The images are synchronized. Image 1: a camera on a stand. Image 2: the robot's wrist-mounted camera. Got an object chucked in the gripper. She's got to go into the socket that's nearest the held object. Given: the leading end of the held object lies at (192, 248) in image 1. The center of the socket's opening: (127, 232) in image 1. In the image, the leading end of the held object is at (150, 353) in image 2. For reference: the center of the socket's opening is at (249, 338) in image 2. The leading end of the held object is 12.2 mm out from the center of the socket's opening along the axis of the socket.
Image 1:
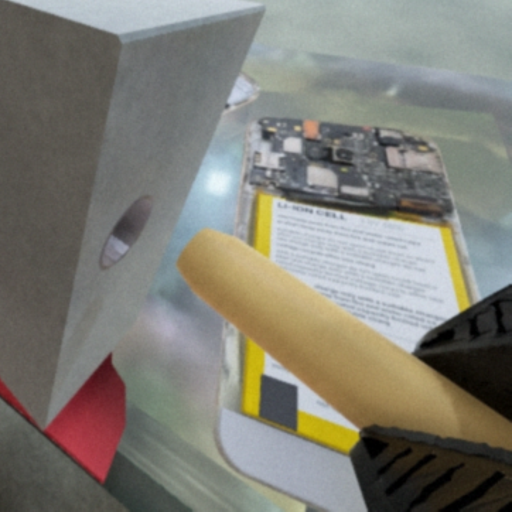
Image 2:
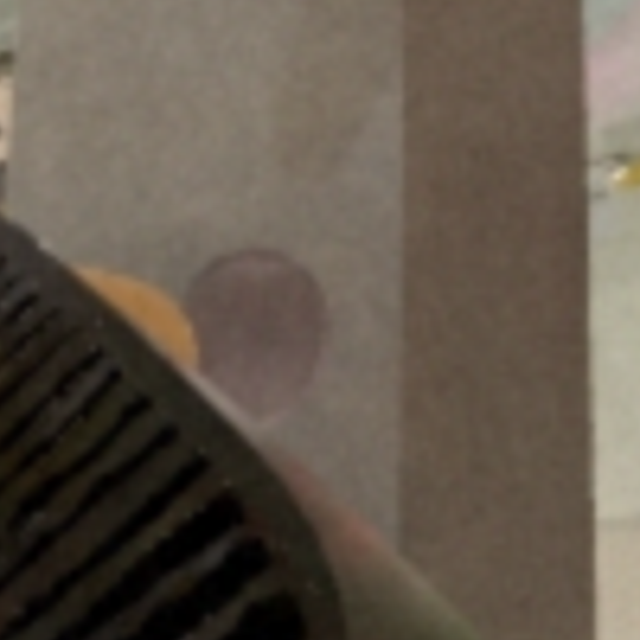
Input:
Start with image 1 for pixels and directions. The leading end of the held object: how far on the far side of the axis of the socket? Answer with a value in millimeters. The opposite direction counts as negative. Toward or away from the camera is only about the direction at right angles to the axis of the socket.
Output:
0.9
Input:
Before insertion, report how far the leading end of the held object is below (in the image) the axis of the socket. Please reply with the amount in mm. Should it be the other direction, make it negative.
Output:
-4.7
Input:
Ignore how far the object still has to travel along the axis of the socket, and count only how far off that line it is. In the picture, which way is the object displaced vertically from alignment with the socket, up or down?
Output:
Up
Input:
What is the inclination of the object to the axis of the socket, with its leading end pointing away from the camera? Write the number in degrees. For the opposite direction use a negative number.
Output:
5.8
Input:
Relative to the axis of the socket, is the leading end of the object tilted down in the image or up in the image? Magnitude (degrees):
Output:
5.0° up
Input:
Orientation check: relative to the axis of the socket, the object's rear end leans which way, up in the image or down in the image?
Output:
Down
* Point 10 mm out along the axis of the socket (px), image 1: (168, 260)
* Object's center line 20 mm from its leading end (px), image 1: (298, 326)
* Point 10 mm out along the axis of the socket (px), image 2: (196, 327)
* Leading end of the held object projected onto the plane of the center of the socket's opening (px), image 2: (216, 364)
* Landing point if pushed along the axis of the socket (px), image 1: (140, 215)
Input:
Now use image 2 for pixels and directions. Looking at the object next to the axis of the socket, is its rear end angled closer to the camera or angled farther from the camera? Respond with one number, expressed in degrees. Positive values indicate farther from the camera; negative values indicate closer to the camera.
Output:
-7.6
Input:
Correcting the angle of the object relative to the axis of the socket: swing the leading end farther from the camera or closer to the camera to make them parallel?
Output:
Closer
